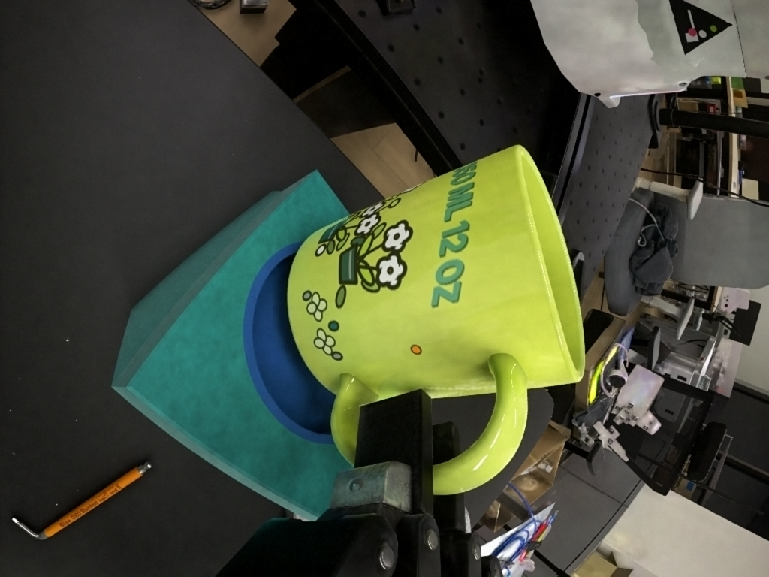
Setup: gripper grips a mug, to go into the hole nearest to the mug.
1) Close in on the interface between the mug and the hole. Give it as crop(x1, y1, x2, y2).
crop(210, 30, 690, 510)
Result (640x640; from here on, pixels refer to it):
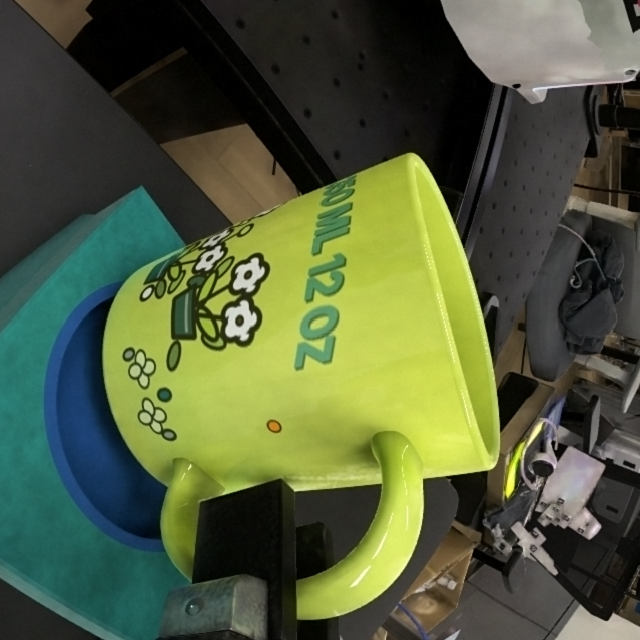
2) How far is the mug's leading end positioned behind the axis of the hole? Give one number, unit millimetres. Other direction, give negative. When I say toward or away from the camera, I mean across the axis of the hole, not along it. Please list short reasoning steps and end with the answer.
Leading end at (192, 376), hole at (163, 413)
Gap along the axis ≈ 6.7 mm
Pushed straight in, it lands at (178, 379)
Its miss has a component of 21.7 px away from the viewer
Scale that way ≈ 1.95 px/mm
Offset = 21.7 / 1.95 = 11.1 mm
Final answer: 11.1
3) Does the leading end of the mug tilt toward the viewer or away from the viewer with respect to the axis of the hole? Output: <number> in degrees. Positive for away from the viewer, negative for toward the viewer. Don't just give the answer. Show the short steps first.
If it were straight, the mug would be seen about 49° from end-on
It's seen about 51° from end-on
Its back end leans 51 - 49 = 2° away from the viewer, so its leading end points toward the viewer
Final answer: -2
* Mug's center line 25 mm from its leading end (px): (250, 362)
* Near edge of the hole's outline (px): (60, 438)
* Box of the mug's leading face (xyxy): [99, 264, 257, 495]
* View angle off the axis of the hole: 45 degrees
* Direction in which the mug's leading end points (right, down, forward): [-0.80, 0.23, 0.55]
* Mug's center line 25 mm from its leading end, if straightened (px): (249, 362)
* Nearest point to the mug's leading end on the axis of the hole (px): (177, 410)
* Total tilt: 2 degrees
